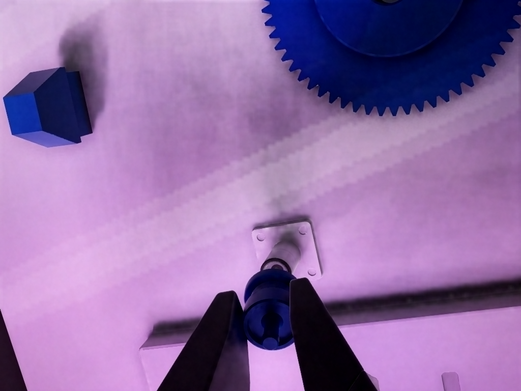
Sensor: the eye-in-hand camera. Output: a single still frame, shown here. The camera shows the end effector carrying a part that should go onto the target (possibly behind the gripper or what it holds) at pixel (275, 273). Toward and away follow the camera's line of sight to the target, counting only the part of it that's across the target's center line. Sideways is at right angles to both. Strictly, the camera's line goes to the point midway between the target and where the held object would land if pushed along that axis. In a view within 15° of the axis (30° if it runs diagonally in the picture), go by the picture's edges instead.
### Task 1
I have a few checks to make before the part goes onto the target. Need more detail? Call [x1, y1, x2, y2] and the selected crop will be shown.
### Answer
[200, 240, 330, 370]
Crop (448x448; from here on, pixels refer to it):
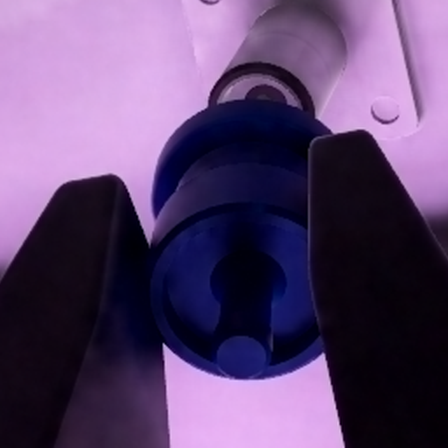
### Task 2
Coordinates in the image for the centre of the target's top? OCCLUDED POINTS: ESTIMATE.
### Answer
[259, 116]
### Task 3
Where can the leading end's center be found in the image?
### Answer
[254, 184]
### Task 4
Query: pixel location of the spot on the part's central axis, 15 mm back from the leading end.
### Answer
[246, 295]
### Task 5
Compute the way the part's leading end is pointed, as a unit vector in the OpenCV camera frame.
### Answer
[0.06, -0.34, 0.94]
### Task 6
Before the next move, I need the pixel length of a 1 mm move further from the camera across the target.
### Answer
12.0
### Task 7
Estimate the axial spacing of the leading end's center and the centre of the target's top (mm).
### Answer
8.1
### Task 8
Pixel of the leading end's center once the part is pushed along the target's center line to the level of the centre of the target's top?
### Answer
[276, 142]
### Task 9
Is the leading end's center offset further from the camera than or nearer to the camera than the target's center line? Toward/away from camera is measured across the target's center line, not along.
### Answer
Further
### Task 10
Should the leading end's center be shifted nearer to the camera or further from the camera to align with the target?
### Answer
Nearer
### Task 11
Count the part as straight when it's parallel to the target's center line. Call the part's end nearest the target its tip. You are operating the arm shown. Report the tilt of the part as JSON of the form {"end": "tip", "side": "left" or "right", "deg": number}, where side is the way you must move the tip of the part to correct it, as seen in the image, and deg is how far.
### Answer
{"end": "tip", "side": "right", "deg": 11}
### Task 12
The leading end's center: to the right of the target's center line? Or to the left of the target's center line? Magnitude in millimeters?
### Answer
2.0 mm right
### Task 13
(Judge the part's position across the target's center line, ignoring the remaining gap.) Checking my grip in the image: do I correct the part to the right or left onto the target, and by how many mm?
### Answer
Left, 2.0 mm
